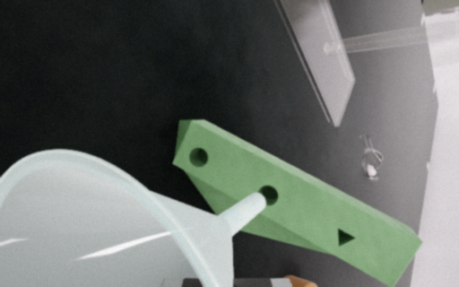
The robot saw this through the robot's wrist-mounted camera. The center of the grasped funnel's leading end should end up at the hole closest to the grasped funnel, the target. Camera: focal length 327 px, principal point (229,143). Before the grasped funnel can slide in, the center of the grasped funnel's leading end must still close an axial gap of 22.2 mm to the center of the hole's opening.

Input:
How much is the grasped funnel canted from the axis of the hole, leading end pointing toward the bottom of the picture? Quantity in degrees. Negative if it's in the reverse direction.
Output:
-3
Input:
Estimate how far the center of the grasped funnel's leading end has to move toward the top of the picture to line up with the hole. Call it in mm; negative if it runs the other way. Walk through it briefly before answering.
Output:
Leading end at (257,201), hole at (267,195)
Gap along the axis ≈ 22.2 mm
Pushed straight in, it lands at (264,192)
Its miss has a component of 3.2 px toward the top of the picture
Scale that way ≈ 1.64 px/mm
Offset = 3.2 / 1.64 = 2.0 mm
Final answer: -2.0
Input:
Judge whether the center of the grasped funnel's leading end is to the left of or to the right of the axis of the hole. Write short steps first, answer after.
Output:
Leading end at (257,201), hole at (267,195)
Gap along the axis ≈ 22.2 mm
Pushed straight in, it lands at (264,192)
Its miss has a component of 3.8 px to the left
Scale that way ≈ 1.67 px/mm
Offset = 3.8 / 1.67 = 2.3 mm
Final answer: Left
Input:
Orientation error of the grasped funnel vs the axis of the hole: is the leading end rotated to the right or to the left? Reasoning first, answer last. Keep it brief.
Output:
Leading end at (257,201)
50 mm back along its center line: (207,238)
If it were straight, that would be at (233,235)
The difference has a component of 26.8 px to the left
At about 2.45 px/mm, that's 26.8 / 2.45 = 10.9 mm
Its back end leans asin(10.9 / 50) = 13° that way, so its leading end points to the right
Final answer: Right
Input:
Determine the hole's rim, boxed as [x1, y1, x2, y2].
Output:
[257, 185, 278, 205]
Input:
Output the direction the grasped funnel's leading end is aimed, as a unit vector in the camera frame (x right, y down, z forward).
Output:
[0.47, -0.14, 0.87]
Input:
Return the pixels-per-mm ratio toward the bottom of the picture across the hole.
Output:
1.6
